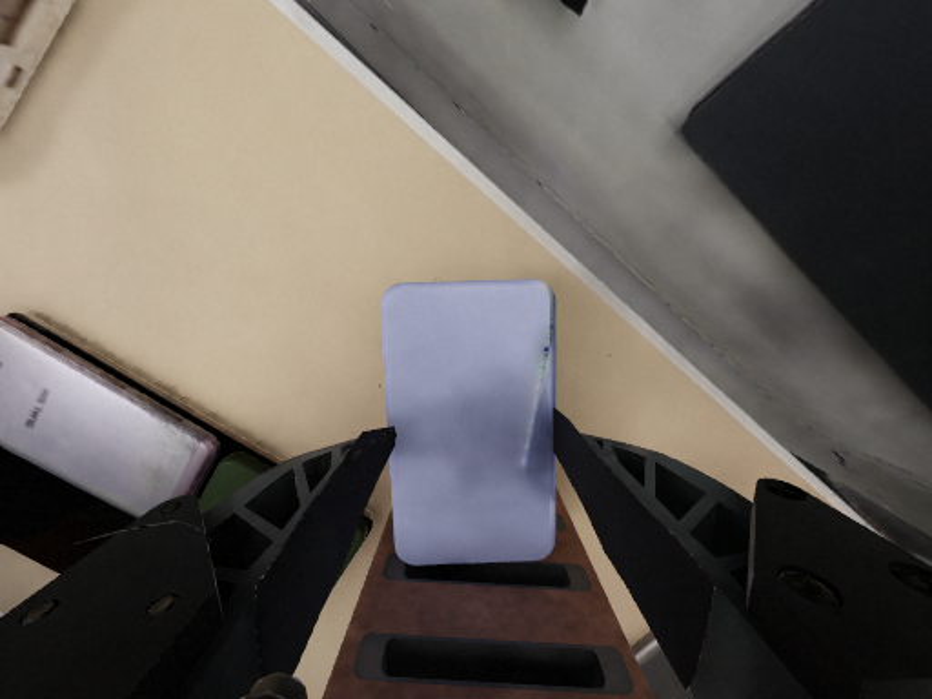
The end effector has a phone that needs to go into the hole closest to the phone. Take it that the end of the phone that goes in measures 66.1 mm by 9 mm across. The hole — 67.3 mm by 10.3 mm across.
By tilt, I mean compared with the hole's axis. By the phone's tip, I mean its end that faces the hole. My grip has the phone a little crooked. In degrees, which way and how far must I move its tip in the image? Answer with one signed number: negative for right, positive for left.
5°

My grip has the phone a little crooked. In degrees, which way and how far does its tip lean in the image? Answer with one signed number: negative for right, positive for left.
-5°

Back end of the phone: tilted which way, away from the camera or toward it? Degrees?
Away from the camera, 2°

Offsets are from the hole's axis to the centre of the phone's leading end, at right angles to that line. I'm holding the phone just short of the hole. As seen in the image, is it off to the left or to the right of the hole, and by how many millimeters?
To the left, 5 mm

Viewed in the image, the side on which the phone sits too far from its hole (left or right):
Left

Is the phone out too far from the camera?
Yes

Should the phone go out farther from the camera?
No
